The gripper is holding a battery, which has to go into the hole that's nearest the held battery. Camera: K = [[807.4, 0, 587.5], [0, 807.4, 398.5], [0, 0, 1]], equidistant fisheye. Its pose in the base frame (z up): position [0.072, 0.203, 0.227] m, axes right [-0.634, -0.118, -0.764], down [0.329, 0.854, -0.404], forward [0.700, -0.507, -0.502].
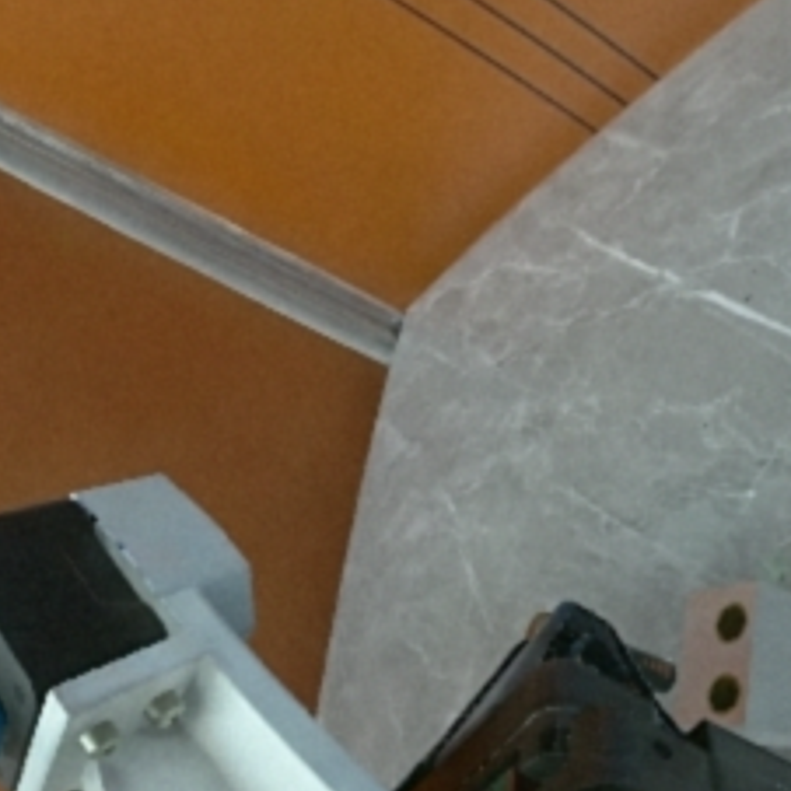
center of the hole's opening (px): x=723, y=694
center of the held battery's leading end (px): x=665, y=677
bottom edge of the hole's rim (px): x=718, y=712
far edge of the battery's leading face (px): x=654, y=674
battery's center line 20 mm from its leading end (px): x=609, y=657
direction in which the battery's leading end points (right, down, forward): [0.77, 0.45, 0.45]
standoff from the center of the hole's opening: 23.8 mm
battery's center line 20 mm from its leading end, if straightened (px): x=610, y=662
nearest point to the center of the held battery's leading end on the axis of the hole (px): x=665, y=679
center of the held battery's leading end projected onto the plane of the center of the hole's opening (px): x=723, y=693
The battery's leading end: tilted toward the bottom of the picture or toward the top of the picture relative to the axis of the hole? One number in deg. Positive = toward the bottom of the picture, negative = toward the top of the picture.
+3
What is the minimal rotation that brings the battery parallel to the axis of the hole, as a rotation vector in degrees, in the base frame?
[-4, -2, 0]
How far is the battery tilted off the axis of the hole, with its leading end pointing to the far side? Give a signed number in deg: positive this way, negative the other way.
-2
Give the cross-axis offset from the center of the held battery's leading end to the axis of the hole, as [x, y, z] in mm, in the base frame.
[-0.1, 0.4, 0.0]
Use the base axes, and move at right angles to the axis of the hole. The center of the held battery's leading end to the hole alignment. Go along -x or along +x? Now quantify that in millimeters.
0.1 mm -x
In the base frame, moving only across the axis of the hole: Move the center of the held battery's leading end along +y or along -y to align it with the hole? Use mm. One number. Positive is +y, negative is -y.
+0.4
